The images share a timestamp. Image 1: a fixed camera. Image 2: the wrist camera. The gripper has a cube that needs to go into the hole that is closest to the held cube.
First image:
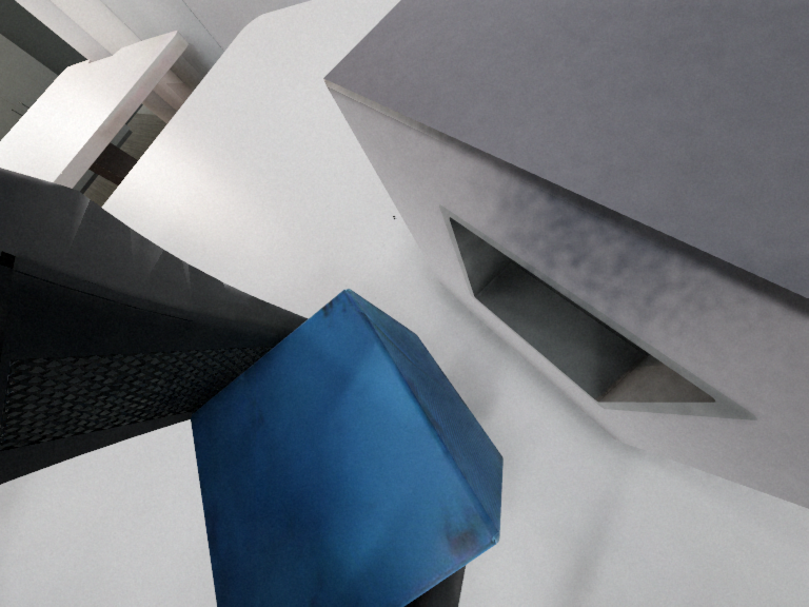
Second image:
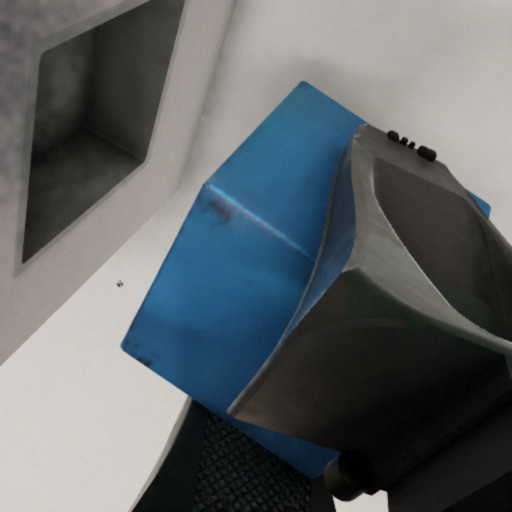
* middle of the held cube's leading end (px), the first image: [438, 385]
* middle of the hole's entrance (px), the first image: [534, 322]
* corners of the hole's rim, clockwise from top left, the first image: [448, 215], [722, 402], [597, 402], [474, 297]
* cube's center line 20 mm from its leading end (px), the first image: [379, 429]
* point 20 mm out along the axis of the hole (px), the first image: [479, 374]
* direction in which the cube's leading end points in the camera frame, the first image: [0.78, -0.62, -0.09]
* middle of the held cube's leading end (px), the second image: [211, 210]
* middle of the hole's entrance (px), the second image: [106, 121]
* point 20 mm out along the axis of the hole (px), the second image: [185, 165]
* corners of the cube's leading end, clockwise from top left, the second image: [302, 77], [217, 226], [117, 349], [201, 183]
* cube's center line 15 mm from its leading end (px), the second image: [269, 250]
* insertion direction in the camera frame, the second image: [-0.87, -0.49, 0.09]
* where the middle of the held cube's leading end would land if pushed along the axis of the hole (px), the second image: [94, 145]
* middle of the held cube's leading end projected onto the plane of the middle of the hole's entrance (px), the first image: [520, 307]
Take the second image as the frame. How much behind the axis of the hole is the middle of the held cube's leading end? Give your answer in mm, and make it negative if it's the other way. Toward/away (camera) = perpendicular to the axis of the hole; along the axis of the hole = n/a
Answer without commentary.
0
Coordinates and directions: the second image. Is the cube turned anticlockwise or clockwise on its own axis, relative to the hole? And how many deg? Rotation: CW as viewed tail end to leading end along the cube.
1° clockwise
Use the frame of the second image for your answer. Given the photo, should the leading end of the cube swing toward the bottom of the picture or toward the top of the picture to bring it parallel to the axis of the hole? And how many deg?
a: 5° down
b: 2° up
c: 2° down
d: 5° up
a
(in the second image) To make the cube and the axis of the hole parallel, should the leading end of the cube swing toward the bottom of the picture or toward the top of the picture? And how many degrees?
5° down
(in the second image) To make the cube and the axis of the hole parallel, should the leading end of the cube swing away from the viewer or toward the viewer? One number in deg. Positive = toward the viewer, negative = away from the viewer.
-5
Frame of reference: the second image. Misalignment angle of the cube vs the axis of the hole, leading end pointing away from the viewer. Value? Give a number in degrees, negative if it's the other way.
-5
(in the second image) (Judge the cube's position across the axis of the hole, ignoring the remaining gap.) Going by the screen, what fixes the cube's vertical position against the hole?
Bring it higher
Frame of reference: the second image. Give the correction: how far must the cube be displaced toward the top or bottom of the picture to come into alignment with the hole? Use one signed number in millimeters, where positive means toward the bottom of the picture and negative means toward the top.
-6 mm
